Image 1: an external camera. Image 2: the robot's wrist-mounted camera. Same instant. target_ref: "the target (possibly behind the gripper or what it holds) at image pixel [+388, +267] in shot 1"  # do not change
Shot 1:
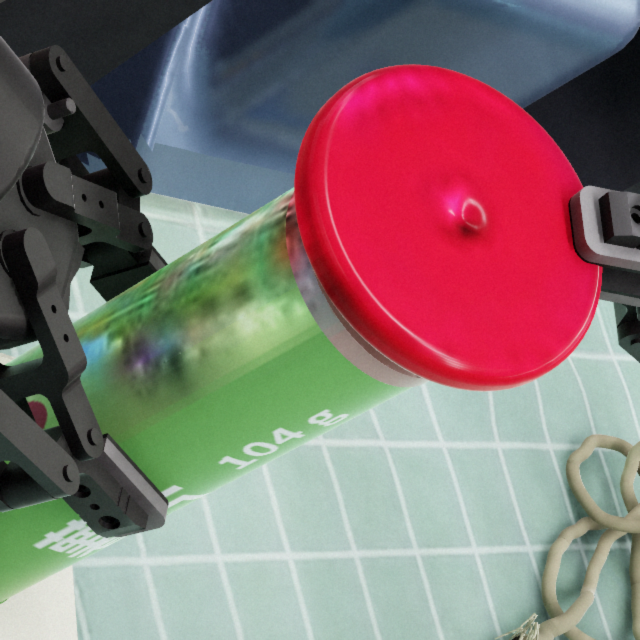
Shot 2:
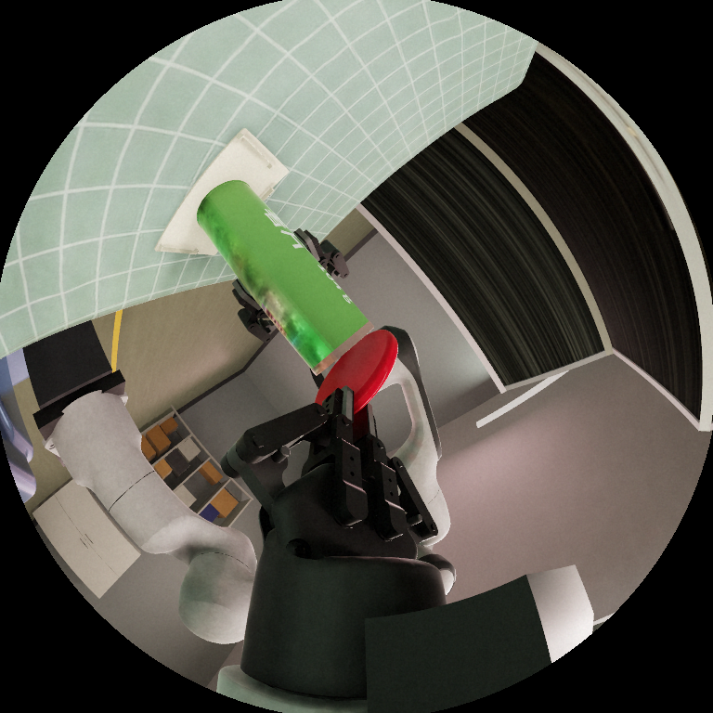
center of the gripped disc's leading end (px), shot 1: (441, 233)
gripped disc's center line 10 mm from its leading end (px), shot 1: (460, 218)
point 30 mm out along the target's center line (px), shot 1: (467, 222)
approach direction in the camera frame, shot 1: [-0.71, 0.40, 0.59]
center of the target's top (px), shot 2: (345, 351)
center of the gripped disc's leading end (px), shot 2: (348, 370)
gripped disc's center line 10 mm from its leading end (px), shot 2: (356, 377)
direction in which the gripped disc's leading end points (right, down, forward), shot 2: [-0.72, -0.62, -0.32]
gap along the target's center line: 14.5 mm
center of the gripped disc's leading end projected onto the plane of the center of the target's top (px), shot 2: (337, 357)
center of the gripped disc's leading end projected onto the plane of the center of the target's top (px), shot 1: (404, 254)
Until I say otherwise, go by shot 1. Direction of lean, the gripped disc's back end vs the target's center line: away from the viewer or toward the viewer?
toward
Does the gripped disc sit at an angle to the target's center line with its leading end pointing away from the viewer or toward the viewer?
away
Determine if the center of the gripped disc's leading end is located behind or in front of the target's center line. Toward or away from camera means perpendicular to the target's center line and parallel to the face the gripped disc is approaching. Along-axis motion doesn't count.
behind
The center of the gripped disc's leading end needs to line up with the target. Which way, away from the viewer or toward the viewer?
toward
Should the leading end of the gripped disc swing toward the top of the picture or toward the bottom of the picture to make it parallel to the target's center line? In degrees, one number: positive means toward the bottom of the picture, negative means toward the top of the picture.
-5.6
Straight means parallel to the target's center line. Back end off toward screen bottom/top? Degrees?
Toward screen top, 5.6°
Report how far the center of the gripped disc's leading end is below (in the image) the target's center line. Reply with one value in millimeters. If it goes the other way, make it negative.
-1.0
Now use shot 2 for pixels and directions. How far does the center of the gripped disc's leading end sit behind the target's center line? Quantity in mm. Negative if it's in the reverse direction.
-5.2
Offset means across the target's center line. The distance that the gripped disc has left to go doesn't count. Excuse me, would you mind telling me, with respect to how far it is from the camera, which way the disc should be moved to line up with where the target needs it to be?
Farther from the camera
